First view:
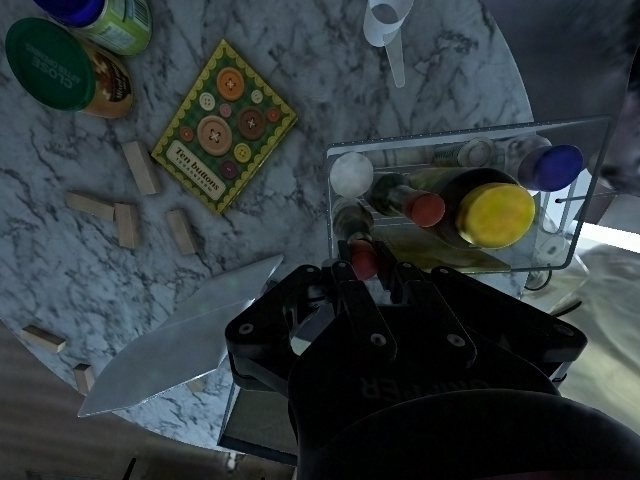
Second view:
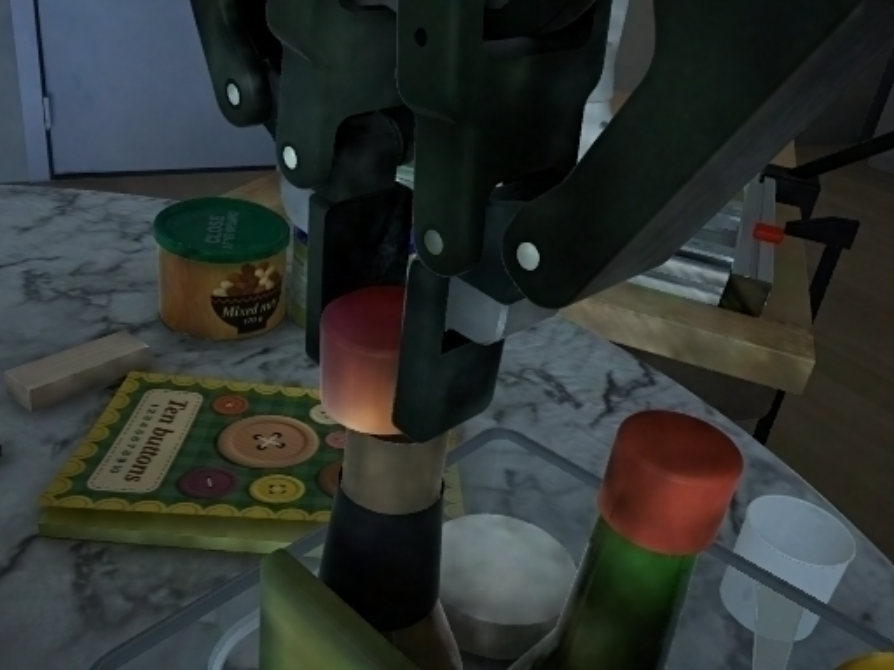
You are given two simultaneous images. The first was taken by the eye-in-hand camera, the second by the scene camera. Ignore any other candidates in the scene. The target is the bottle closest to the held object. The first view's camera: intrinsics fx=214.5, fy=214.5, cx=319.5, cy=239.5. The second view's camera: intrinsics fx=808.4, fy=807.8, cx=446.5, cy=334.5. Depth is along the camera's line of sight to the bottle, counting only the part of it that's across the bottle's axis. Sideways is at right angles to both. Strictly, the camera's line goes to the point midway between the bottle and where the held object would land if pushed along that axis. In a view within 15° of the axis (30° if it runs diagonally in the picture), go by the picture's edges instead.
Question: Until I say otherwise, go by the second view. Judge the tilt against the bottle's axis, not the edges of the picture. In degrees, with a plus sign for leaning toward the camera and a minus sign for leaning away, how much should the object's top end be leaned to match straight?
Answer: -5.3°
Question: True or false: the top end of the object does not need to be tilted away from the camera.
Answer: False
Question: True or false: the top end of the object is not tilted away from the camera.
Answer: True
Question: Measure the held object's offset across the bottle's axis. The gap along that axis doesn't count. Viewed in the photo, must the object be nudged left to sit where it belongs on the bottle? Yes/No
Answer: No
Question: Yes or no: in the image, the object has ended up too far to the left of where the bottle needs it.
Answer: Yes
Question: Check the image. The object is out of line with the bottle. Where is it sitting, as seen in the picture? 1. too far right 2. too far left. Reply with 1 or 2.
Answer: 2
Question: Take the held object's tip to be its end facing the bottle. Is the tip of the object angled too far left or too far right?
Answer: Too far right
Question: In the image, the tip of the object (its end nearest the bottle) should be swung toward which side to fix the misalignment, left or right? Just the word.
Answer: left
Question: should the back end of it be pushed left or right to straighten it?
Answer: right
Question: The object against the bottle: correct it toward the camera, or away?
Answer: toward the camera
